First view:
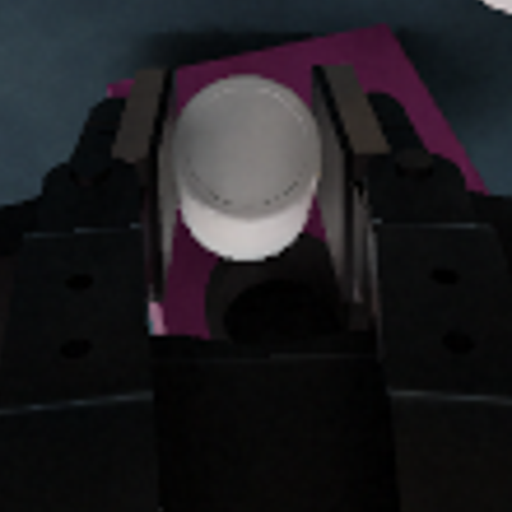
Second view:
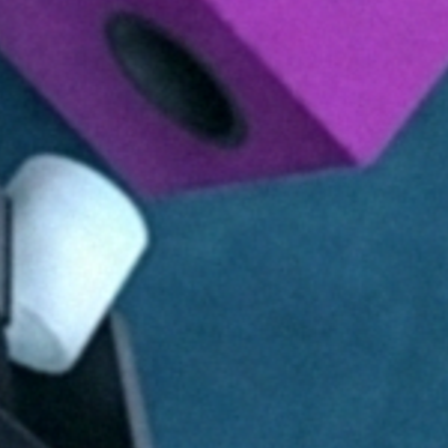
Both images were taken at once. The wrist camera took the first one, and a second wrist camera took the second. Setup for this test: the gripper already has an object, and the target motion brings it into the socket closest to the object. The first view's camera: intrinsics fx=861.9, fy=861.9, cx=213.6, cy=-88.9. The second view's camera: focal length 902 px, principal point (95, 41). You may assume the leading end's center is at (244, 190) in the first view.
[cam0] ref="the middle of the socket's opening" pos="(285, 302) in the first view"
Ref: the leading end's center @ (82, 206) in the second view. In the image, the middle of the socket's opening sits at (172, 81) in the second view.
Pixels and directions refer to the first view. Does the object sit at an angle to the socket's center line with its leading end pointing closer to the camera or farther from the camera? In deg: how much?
17° farther
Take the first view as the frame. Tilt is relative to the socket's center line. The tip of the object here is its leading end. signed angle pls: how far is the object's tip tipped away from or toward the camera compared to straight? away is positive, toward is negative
+17°
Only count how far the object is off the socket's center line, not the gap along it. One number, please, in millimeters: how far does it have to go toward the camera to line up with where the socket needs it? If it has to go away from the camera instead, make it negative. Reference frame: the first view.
+9 mm
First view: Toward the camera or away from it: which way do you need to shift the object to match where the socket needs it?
Toward
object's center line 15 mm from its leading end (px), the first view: (246, 164)
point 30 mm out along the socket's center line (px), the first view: (292, 217)
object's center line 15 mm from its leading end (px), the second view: (36, 274)
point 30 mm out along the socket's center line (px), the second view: (53, 209)
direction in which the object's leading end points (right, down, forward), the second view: [0.50, -0.64, 0.59]
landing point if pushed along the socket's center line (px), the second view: (169, 112)
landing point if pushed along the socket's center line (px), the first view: (243, 257)
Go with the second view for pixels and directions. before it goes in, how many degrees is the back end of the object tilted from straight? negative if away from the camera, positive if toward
+15°
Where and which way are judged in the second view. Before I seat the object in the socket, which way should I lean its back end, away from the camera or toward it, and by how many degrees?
Away from the camera, by 15 degrees.
